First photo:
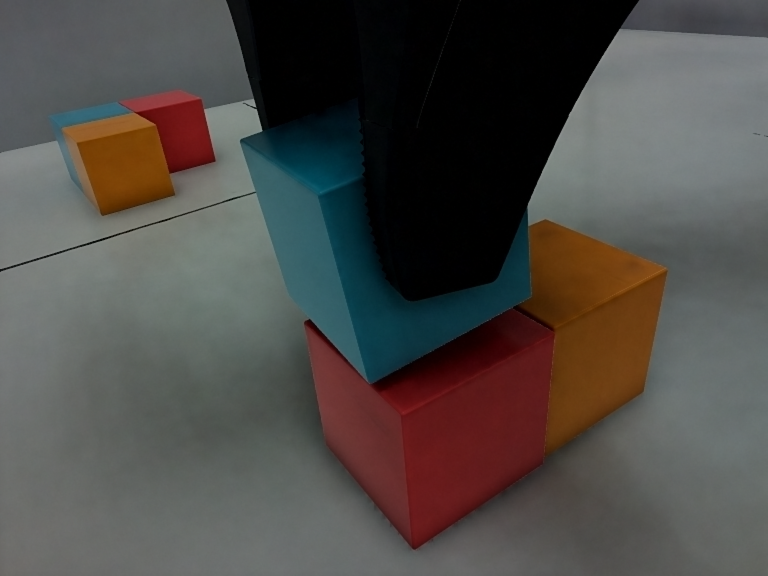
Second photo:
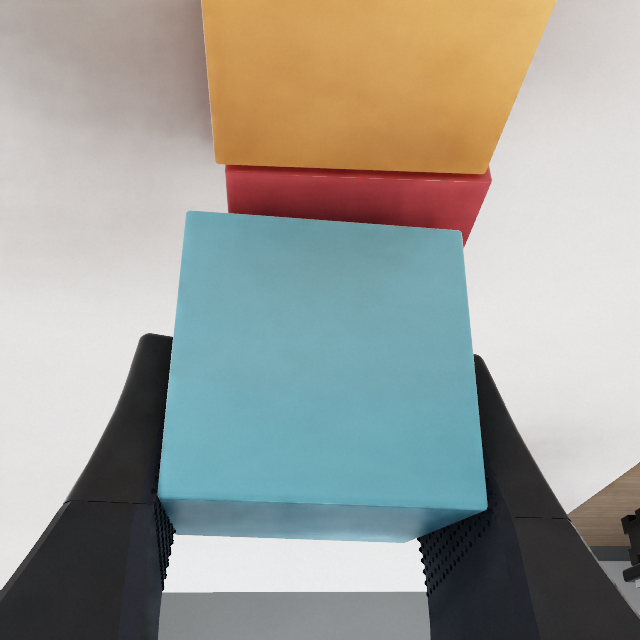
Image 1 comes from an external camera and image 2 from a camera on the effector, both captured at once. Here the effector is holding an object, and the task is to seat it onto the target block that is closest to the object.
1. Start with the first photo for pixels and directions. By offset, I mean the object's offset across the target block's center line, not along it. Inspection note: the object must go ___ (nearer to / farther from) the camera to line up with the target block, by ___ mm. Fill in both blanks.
Nearer to, 4.9 mm
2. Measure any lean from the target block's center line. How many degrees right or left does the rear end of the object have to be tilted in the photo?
6° right.
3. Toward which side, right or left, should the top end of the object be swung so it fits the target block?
right
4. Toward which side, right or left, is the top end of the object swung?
left
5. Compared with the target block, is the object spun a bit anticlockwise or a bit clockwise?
clockwise
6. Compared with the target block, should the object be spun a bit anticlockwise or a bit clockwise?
anticlockwise
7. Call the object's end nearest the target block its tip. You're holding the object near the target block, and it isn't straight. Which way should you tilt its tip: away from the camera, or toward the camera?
toward
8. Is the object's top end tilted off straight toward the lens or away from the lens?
Toward the lens, 3 degrees.
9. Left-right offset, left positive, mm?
4.3 mm
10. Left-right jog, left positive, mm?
-4.3 mm
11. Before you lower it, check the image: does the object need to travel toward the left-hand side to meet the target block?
No
